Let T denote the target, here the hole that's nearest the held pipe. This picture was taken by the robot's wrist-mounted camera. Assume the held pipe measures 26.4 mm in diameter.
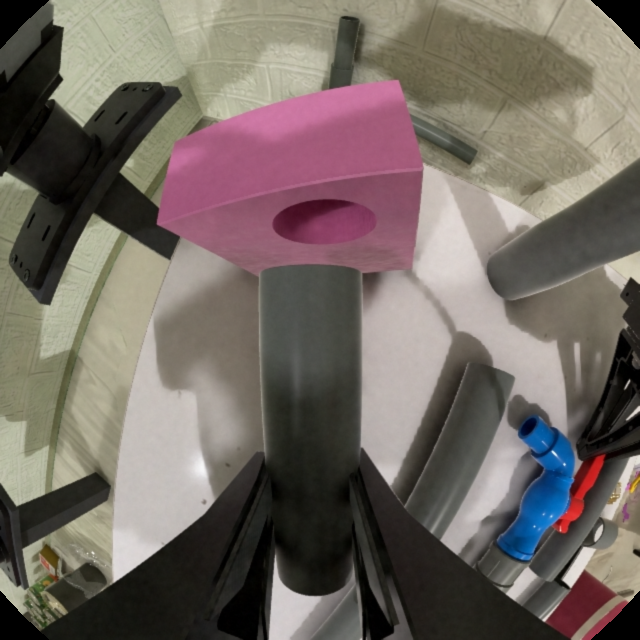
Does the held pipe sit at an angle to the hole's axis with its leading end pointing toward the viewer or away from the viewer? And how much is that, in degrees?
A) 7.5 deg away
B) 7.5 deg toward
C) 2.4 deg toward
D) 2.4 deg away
B
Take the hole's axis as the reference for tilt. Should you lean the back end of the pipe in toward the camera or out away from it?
toward
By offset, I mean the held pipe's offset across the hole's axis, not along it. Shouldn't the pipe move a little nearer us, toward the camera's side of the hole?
No
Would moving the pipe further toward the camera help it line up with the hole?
No
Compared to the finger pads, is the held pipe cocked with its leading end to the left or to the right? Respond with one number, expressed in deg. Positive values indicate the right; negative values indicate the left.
1.1
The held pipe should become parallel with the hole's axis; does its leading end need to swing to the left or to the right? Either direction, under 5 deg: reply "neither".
neither
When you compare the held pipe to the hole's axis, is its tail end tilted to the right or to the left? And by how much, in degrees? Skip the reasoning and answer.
1.5 deg left
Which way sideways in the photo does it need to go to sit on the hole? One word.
right
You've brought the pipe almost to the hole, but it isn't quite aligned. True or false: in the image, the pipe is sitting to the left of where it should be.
True
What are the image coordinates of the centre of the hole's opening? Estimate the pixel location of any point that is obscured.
[324, 225]
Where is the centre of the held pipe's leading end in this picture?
[310, 273]
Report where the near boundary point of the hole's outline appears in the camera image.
[325, 199]
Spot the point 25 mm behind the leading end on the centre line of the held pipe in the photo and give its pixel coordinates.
[311, 370]
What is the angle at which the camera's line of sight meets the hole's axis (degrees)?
64.6
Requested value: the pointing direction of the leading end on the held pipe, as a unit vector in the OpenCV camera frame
[-0.01, -1.00, -0.01]
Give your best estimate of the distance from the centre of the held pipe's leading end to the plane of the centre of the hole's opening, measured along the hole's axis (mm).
16
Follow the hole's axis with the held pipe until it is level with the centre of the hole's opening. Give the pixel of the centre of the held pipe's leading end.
[309, 218]
